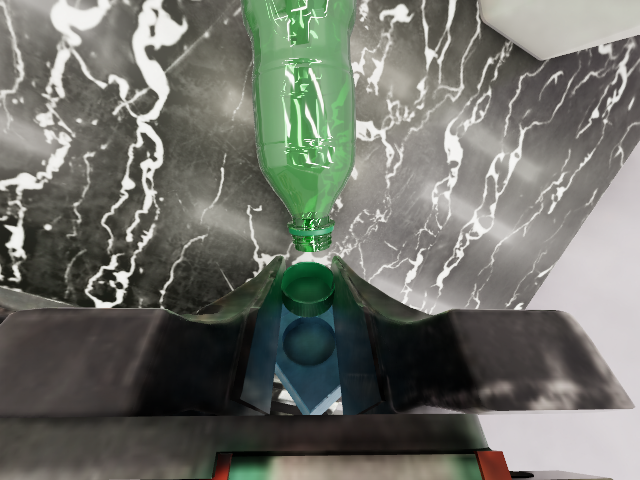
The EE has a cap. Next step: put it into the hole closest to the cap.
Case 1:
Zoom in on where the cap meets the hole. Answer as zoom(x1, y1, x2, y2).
zoom(230, 260, 400, 430)
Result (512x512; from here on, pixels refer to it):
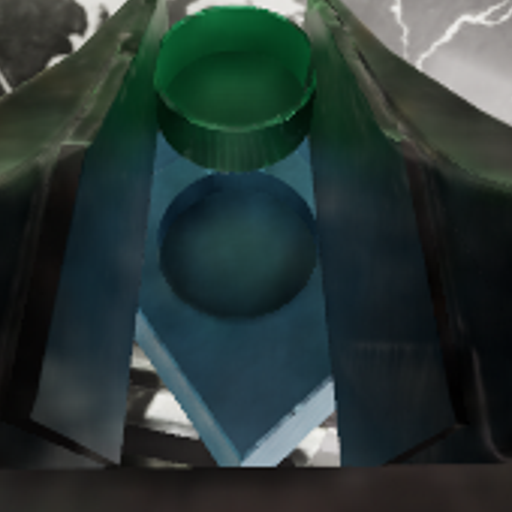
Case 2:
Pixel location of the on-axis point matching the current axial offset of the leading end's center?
(238, 130)
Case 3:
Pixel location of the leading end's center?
(235, 108)
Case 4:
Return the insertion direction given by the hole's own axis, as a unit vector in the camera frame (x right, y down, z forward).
[-0.03, 0.79, 0.61]
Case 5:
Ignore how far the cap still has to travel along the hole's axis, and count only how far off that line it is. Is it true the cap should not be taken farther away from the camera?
Yes
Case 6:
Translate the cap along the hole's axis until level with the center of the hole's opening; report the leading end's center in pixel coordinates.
(235, 215)
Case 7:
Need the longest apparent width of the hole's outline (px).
163
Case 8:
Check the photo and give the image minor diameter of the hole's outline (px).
149
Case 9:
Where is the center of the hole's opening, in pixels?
(238, 238)
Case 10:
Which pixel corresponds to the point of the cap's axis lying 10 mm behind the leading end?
(235, 73)
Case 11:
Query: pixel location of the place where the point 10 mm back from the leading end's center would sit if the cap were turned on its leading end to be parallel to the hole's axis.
(235, 71)
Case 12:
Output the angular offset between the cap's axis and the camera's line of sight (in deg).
38
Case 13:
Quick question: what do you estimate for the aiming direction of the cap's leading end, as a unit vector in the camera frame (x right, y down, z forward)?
[-0.04, 0.78, 0.63]
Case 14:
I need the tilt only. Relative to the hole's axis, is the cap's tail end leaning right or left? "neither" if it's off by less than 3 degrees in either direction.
neither
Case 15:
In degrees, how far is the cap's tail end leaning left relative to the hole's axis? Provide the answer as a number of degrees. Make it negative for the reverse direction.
-1
